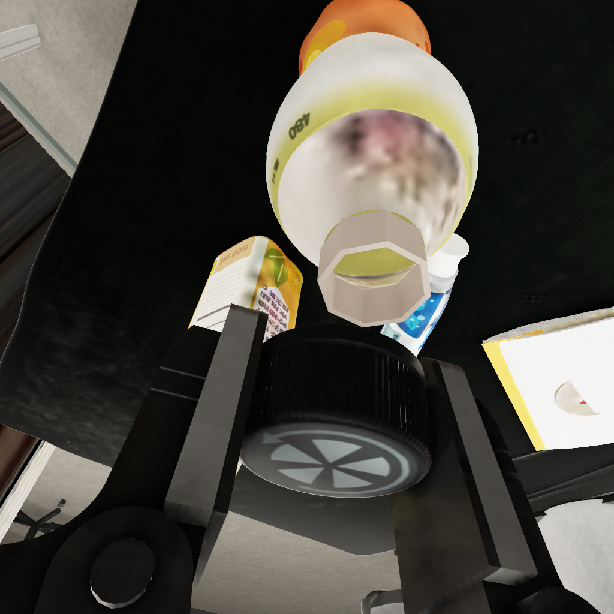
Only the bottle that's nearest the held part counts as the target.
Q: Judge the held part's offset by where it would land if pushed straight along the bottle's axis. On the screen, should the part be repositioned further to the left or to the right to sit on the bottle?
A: It should be repositioned further to the right.

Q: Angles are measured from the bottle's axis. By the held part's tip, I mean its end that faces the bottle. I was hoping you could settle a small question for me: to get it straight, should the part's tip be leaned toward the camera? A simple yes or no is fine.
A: No

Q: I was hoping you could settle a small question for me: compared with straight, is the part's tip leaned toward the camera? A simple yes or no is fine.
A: Yes

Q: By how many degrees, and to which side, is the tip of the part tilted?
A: 1.5° to the right

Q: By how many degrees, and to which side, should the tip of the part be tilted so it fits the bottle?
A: 1.5° to the left

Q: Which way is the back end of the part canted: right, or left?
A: It's canted left.
